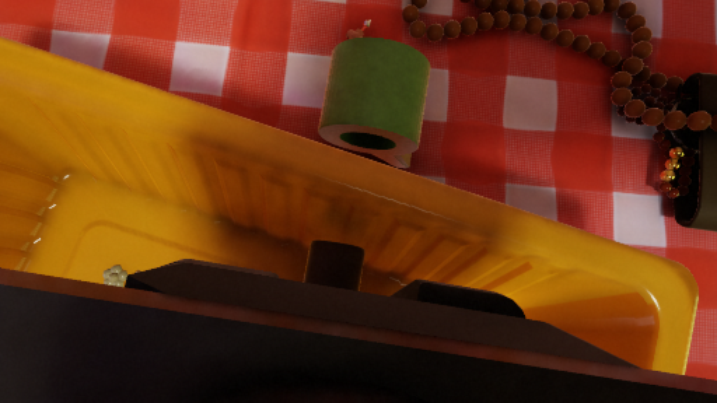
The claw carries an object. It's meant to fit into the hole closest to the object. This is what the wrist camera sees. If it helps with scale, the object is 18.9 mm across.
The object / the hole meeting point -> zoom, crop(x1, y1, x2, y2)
crop(210, 50, 470, 310)
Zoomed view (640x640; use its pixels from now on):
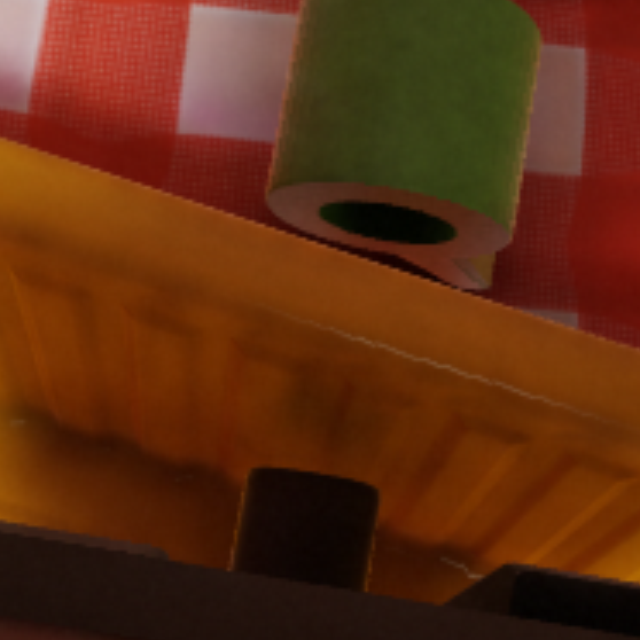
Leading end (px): (315,476)
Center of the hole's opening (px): (387,223)
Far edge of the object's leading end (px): (315,480)
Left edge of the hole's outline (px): (317,212)
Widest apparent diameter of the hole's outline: 141 px
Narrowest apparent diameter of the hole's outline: 37 px
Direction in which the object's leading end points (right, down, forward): [0.16, -0.97, 0.17]
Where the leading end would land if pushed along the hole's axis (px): (360,208)
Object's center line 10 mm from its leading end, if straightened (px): (302,548)
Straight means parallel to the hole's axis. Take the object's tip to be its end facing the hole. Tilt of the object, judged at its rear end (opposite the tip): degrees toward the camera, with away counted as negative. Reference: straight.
4°
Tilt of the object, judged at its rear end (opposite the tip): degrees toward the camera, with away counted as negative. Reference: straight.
4°
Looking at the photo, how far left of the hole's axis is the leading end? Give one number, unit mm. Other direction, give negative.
+4.2
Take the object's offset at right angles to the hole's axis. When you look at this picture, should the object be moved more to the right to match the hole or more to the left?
right
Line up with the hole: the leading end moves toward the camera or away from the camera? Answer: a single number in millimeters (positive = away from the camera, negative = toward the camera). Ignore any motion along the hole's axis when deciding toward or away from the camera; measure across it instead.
+5.9
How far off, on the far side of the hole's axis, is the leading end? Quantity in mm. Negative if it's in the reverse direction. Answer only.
-5.9
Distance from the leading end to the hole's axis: 7.2 mm
